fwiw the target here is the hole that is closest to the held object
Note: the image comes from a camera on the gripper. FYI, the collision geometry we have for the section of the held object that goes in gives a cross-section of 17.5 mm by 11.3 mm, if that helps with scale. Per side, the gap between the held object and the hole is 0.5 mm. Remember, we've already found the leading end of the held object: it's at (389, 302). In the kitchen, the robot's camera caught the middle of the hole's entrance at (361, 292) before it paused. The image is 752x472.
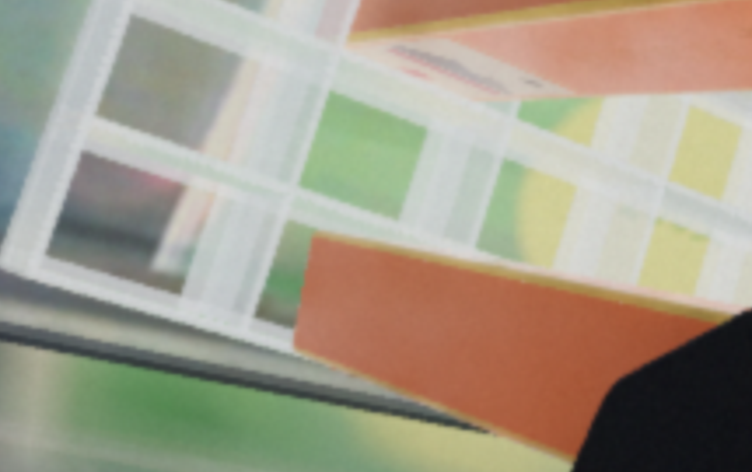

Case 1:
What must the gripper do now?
Twist the held object 9 degrees clockwise, as seen from its tail end. Then slide it straight in.
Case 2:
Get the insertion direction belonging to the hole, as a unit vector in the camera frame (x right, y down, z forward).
[-0.54, -0.02, 0.84]
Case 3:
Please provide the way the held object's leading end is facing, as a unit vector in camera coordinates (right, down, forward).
[-0.53, -0.04, 0.84]
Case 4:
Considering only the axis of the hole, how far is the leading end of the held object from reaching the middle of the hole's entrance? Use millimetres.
7 mm
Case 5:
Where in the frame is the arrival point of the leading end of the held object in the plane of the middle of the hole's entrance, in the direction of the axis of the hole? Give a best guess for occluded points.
(361, 295)
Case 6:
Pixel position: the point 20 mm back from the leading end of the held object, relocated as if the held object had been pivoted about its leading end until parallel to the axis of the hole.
(486, 325)
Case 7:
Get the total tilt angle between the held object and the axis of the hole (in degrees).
1
